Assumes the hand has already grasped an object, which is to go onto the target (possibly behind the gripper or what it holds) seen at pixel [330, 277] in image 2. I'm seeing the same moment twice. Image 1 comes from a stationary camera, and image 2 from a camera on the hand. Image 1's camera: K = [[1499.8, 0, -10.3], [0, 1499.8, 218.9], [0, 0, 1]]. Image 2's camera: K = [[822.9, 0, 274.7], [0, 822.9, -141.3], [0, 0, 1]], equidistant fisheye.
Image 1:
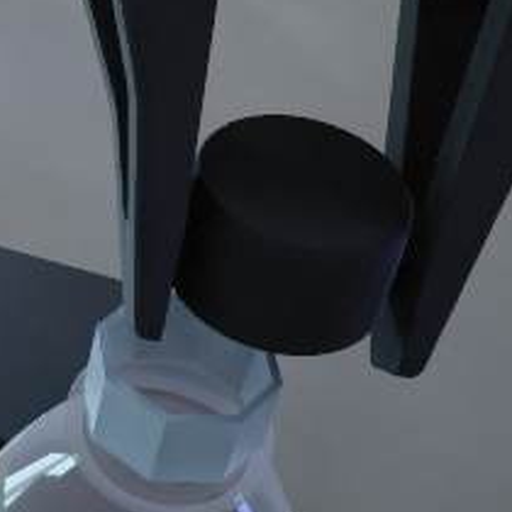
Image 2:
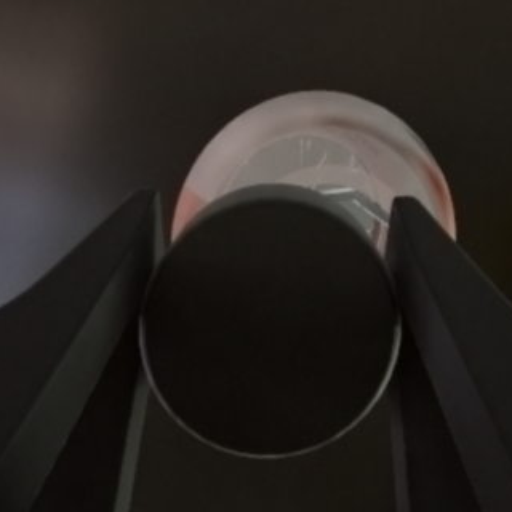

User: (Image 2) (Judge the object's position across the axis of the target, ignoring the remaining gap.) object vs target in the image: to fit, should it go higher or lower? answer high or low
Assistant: high

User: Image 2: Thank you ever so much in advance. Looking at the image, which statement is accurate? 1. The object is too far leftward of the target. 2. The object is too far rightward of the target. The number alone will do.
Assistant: 1

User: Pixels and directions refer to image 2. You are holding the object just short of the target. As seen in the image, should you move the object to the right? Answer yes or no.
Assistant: Yes

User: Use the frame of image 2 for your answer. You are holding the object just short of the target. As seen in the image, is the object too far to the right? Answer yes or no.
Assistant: No

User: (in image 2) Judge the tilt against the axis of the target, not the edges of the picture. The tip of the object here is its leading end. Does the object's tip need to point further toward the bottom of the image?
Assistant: Yes
